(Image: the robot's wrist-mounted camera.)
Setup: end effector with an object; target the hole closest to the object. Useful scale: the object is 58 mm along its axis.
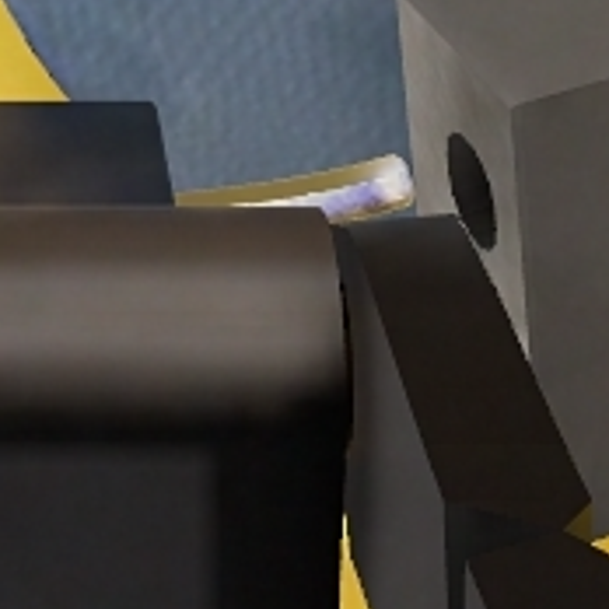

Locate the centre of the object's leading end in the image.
(410, 180)
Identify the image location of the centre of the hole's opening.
(471, 191)
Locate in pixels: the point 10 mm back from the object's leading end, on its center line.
(261, 199)
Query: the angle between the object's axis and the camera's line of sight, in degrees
73
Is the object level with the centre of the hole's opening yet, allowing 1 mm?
no
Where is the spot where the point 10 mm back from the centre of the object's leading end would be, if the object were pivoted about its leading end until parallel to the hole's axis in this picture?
(266, 221)
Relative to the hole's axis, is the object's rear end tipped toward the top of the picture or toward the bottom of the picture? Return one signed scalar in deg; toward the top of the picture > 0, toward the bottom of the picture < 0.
8
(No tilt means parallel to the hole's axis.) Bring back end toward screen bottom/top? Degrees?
Toward screen bottom, 8°
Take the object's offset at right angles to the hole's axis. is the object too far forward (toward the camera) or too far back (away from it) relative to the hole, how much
too far forward, 2.2 mm
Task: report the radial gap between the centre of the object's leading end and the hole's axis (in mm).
2.8
